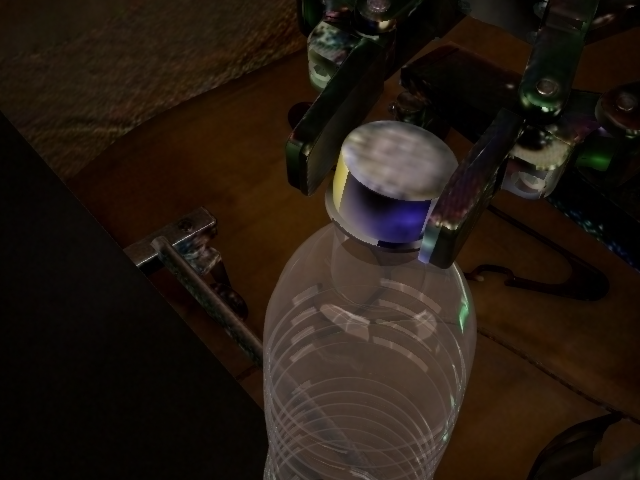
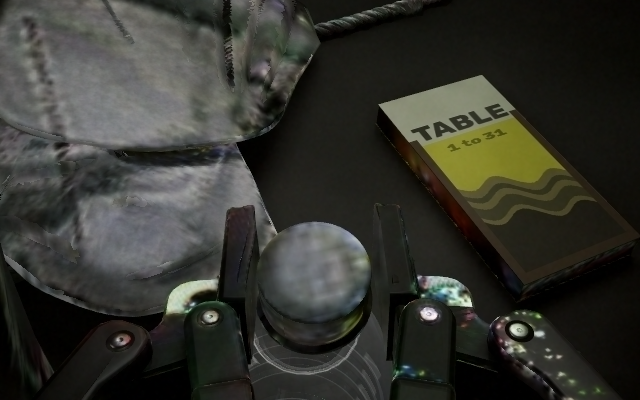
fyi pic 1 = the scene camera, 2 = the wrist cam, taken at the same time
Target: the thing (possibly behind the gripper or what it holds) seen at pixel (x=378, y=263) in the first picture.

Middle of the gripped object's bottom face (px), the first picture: (385, 209)
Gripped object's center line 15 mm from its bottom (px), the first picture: (399, 166)
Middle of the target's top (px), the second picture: (305, 324)
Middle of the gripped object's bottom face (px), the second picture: (314, 300)
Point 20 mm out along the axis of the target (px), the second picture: (308, 285)
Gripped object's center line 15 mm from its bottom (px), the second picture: (313, 275)
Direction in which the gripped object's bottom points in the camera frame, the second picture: [0.00, 0.54, 0.84]
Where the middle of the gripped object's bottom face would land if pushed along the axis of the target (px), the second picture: (310, 334)
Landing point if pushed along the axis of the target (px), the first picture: (379, 252)

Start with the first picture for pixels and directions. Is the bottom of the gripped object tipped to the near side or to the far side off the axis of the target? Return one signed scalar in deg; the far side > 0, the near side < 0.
-7.3

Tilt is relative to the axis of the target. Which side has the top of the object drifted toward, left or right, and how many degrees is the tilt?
Right, 6.7°

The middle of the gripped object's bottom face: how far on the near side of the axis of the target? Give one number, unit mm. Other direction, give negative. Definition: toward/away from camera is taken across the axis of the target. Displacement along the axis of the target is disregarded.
-3.9

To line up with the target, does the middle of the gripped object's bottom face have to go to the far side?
No
